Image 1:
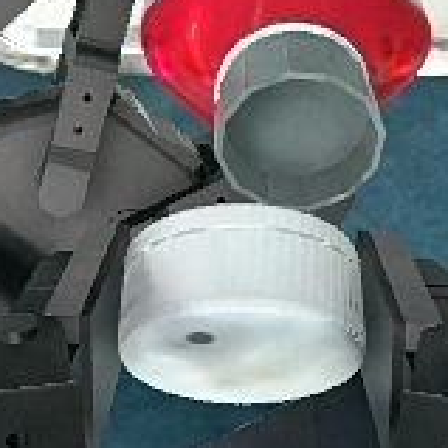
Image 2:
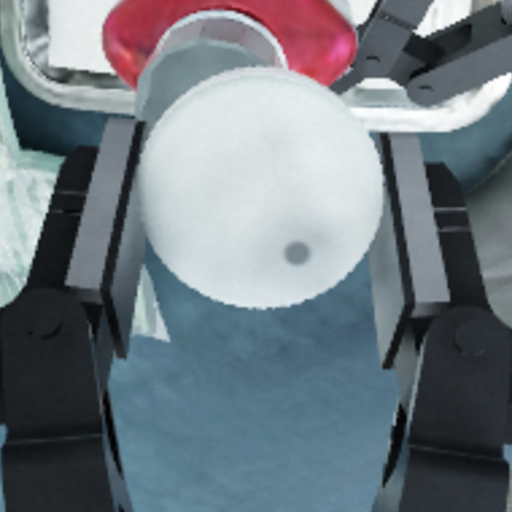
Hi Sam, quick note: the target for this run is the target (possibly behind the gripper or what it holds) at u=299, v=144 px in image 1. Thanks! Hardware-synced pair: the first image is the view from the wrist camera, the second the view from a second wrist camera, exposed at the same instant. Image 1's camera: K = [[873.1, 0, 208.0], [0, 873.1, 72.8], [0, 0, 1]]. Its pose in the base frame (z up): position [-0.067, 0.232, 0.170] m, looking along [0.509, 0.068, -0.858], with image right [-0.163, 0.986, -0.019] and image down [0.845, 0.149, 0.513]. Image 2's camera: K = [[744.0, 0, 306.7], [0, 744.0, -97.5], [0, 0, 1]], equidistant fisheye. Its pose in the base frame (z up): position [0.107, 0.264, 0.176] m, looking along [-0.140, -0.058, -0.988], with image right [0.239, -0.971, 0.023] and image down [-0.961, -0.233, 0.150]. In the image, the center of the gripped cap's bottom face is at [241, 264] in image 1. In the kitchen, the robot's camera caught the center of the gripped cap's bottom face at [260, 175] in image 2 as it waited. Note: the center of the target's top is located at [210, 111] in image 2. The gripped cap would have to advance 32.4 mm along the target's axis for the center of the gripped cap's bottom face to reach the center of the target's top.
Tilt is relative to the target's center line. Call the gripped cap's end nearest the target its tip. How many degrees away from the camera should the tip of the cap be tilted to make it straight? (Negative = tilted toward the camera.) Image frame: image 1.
19°
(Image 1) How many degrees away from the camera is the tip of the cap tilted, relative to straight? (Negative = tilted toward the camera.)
-19°
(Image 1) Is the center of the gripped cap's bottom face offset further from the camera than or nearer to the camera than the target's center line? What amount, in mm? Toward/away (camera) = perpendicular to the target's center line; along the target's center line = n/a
further, 1.5 mm
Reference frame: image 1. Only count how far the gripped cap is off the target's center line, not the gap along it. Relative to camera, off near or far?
Far
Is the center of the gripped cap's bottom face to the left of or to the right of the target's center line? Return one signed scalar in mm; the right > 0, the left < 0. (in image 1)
-12.5
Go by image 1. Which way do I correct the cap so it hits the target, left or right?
right
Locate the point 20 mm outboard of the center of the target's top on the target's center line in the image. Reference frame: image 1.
[306, 207]
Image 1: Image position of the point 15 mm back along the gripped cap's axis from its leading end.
[241, 346]
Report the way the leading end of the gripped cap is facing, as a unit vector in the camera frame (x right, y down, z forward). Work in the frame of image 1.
[0.02, -0.76, 0.65]
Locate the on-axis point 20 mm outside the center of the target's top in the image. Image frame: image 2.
[200, 152]
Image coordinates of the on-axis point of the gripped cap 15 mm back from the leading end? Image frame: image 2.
[259, 192]
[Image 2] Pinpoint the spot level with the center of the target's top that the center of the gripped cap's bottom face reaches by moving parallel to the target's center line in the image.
[265, 104]
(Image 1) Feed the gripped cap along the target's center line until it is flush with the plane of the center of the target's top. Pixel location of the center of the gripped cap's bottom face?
[239, 154]
